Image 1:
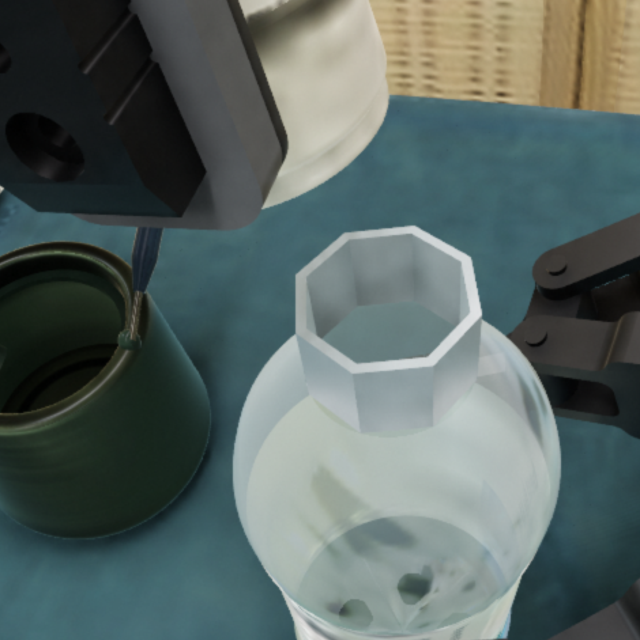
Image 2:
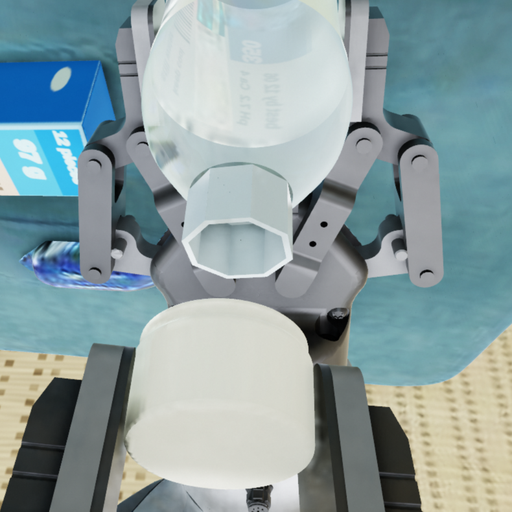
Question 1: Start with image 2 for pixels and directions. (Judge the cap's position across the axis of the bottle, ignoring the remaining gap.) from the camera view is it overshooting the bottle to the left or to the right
to the left
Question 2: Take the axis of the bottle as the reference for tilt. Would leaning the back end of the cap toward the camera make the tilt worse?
Yes
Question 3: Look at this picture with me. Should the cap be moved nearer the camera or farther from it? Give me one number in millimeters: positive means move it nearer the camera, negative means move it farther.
-12.5 mm
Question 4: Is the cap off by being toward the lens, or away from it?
Toward the lens, 12.5 mm.
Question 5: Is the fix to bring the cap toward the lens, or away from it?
Away from the lens, 12.5 mm.
